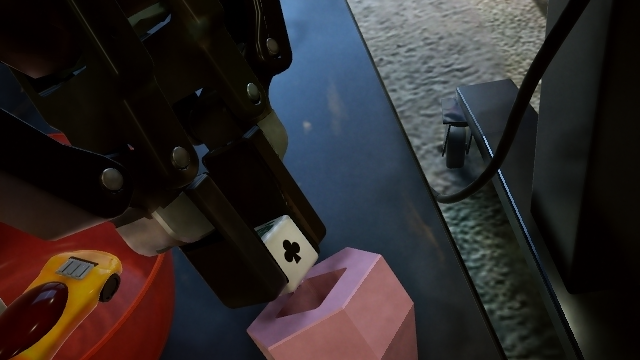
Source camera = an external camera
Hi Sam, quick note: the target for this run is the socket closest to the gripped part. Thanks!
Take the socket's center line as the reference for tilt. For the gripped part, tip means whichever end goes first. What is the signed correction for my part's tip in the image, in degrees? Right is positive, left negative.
-1.7°
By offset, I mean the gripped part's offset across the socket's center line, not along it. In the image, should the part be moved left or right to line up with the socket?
Right
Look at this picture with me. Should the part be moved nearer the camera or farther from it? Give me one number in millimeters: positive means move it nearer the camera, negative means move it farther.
+1.5 mm
